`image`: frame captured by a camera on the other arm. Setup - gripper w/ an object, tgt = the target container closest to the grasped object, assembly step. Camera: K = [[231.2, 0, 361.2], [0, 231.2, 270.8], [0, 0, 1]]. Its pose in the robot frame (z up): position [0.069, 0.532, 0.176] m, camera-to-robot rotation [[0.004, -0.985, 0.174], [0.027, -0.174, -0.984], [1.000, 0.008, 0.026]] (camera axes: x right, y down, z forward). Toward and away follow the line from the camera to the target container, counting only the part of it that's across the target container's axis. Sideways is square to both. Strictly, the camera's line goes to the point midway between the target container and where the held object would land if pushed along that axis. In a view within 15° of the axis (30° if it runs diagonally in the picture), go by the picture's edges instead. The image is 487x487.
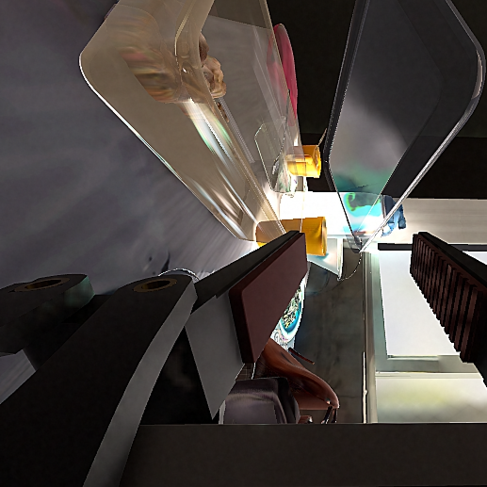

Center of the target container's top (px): (279, 142)
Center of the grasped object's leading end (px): (361, 141)
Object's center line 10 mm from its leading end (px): (369, 141)
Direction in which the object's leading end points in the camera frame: [-0.89, 0.20, -0.41]
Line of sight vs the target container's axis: 74 degrees
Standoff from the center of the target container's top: 94 mm
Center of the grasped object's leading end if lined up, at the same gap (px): (361, 144)
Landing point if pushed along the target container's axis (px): (274, 139)

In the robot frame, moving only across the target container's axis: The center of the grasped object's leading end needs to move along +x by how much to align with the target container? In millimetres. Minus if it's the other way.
9

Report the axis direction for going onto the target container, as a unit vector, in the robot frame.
[0.00, 0.00, -1.00]

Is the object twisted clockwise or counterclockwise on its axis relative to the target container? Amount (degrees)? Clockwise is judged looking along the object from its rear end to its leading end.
Counterclockwise, 3 degrees

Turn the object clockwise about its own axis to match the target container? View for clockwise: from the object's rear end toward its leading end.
Yes

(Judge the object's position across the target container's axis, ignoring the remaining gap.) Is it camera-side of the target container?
Yes.

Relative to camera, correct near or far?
Far

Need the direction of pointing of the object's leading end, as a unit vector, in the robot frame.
[-0.27, 0.34, -0.90]

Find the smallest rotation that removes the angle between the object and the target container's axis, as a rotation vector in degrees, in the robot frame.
[-20, -16, 0]

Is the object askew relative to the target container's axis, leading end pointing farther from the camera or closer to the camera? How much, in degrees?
Closer, 26 degrees

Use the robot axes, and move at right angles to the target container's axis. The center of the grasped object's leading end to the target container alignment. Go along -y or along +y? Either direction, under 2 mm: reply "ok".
-y

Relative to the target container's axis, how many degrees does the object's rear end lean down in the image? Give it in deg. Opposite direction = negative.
0
